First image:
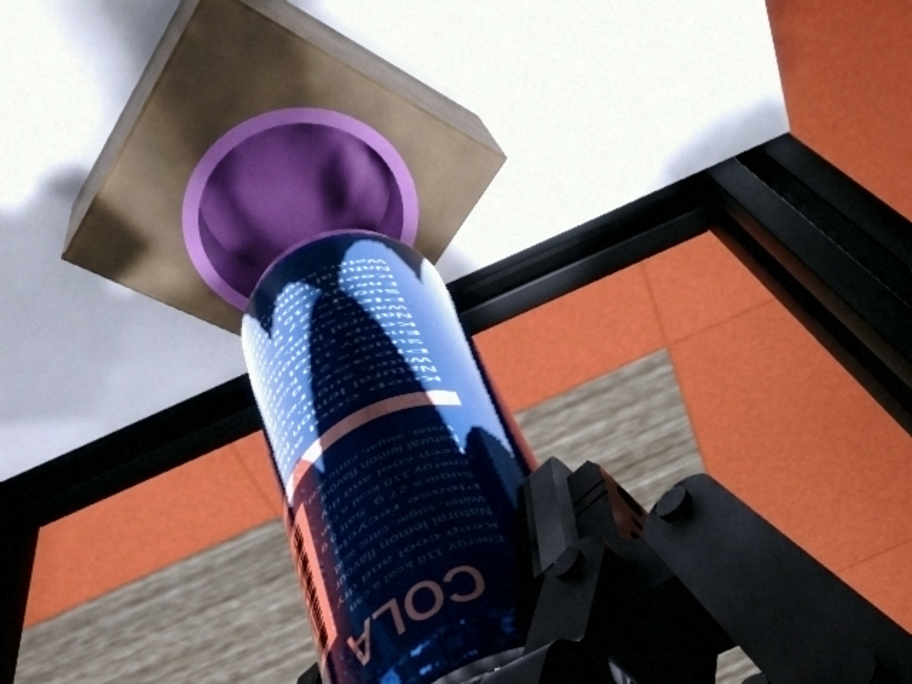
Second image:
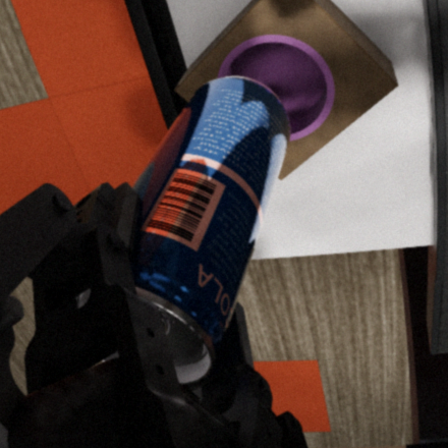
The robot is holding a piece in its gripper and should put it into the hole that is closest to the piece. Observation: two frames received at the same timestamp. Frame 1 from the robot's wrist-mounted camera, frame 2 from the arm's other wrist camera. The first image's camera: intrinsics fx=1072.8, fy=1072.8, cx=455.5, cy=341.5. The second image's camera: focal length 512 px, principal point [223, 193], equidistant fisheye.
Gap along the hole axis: 24.2 mm
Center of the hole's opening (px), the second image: [275, 90]
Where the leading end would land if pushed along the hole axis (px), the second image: [248, 96]
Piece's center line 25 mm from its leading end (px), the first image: [361, 364]
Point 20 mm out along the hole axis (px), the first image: [310, 254]
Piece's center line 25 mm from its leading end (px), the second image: [227, 145]
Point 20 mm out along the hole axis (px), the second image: [271, 107]
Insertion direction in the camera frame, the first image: [-0.21, -0.51, 0.83]
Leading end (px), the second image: [241, 117]
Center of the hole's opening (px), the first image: [303, 221]
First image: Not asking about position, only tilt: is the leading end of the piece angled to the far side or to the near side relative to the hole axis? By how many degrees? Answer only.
Near side, 6 degrees
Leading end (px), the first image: [340, 306]
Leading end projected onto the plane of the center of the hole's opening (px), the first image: [329, 264]
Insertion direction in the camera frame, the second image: [0.18, -0.58, 0.79]
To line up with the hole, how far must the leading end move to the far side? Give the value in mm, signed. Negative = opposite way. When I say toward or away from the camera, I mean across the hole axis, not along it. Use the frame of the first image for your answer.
-14.4
